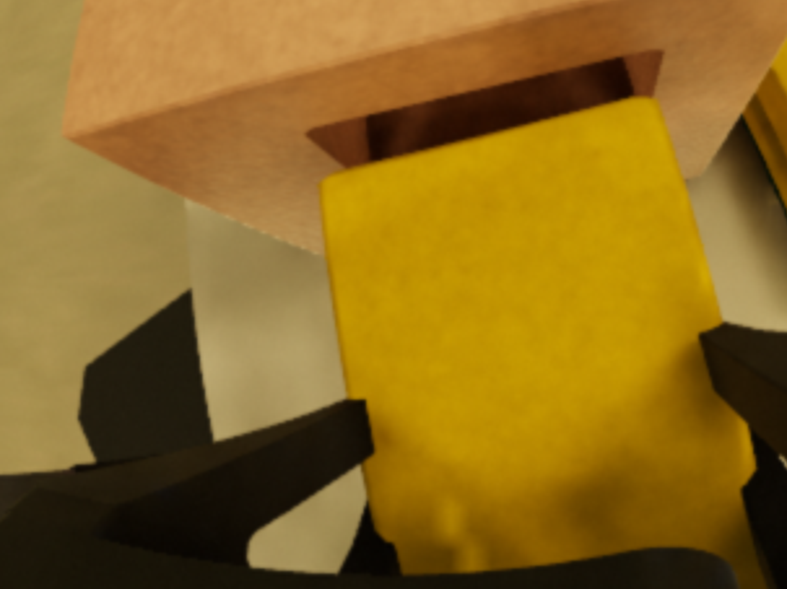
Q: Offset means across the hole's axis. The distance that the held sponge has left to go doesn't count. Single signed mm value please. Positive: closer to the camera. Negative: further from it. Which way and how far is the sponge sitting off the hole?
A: -6
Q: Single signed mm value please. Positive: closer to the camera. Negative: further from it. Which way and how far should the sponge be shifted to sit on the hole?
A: 6
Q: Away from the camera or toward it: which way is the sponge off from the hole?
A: away
